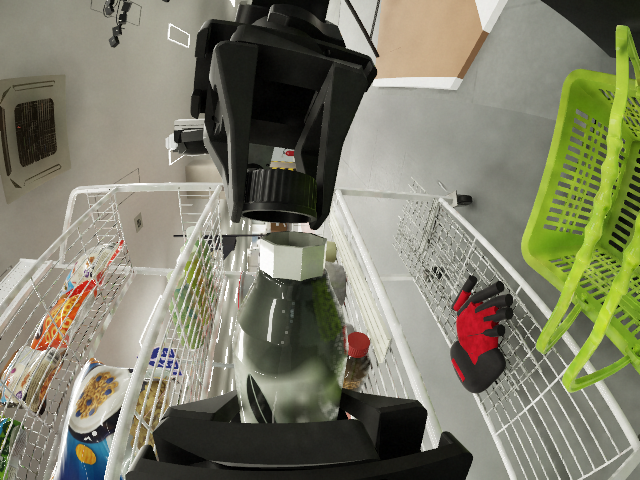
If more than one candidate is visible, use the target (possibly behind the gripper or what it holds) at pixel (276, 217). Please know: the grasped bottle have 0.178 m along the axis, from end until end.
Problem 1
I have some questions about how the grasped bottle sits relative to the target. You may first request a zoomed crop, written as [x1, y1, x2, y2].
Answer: [60, 130, 390, 460]
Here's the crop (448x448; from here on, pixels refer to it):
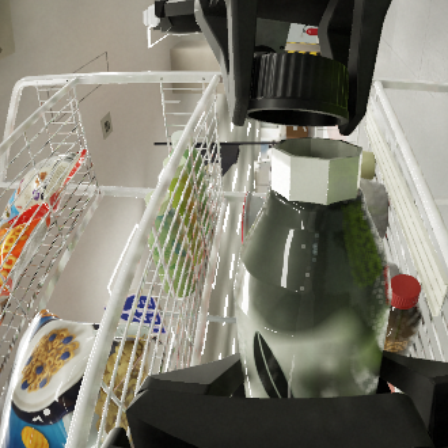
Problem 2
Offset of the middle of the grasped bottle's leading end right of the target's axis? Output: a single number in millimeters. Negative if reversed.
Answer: 8
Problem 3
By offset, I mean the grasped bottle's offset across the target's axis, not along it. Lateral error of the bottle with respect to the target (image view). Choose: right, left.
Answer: Right
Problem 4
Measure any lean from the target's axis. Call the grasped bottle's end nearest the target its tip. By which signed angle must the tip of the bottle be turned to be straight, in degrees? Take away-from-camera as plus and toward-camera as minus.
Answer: +19.9°
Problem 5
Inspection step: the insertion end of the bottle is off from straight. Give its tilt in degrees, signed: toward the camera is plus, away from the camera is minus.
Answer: 19.9°
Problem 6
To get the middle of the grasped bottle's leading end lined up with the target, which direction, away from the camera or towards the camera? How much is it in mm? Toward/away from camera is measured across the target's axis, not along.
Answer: Can't tell exactly from this view: somewhere between 5 mm towards and 6 mm away. A closer look or another angle would help.
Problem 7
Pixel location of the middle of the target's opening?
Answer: (294, 118)
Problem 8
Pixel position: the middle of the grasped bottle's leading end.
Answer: (318, 147)
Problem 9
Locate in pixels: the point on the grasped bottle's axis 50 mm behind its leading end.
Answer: (312, 290)
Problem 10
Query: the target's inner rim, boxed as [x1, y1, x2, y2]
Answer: [247, 109, 341, 125]
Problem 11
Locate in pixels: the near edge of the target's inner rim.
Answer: (293, 109)
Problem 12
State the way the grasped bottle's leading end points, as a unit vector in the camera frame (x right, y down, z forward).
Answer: [0.07, -0.97, -0.25]
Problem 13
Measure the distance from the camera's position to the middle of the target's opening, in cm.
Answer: 11.8 cm
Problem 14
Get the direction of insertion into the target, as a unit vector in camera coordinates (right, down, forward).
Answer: [0.04, -1.00, 0.09]
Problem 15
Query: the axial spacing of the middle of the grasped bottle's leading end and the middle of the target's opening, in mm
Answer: 9 mm
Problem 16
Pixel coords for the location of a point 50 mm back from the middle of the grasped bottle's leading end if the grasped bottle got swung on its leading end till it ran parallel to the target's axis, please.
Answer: (312, 315)
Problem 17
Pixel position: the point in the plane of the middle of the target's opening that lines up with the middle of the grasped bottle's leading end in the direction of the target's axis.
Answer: (320, 118)
